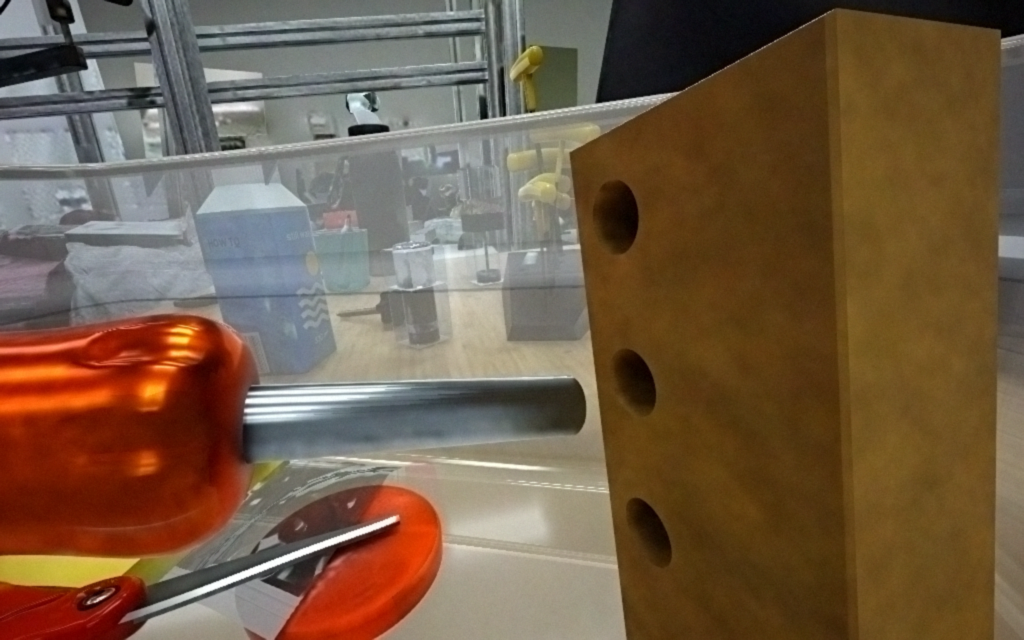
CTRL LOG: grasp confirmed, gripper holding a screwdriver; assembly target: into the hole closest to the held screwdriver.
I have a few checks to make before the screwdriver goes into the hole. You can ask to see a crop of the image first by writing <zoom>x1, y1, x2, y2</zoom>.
<zoom>350, 230, 760, 640</zoom>
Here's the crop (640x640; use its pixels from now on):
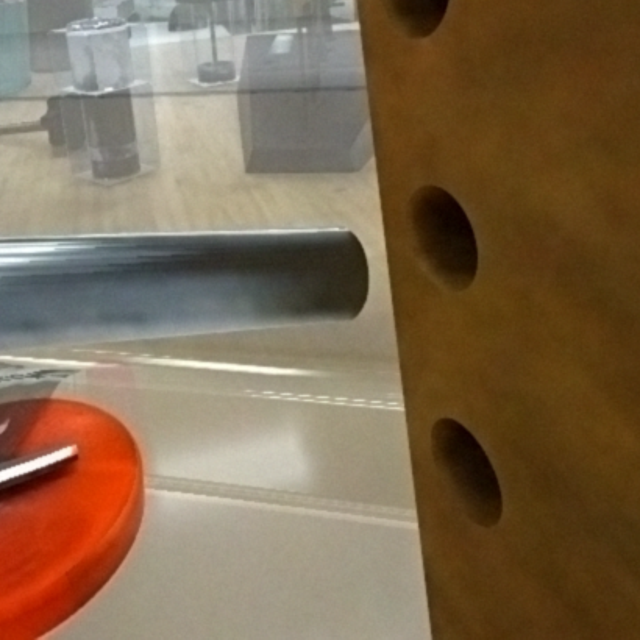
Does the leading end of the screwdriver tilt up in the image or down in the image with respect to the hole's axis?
Down
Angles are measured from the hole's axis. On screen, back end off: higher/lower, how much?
Higher, 11°
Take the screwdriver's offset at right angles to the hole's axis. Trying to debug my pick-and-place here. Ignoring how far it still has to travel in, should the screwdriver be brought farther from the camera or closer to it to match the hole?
Closer
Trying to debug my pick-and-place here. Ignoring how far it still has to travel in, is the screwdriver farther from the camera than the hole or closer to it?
Farther
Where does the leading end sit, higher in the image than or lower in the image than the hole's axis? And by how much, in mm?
0.8 mm lower
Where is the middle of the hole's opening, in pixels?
(439, 238)
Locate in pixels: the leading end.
(347, 272)
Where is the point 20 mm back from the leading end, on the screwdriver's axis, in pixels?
(170, 283)
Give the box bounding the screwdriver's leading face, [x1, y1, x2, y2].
[326, 226, 371, 320]
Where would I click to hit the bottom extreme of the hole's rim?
(458, 292)
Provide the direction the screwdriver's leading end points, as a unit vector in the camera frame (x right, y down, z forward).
[0.93, 0.02, 0.36]
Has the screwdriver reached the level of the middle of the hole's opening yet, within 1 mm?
No
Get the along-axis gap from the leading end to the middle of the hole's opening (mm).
11.7
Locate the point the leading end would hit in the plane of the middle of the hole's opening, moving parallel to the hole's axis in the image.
(433, 247)
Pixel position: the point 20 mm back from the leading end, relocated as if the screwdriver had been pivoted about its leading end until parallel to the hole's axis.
(175, 323)
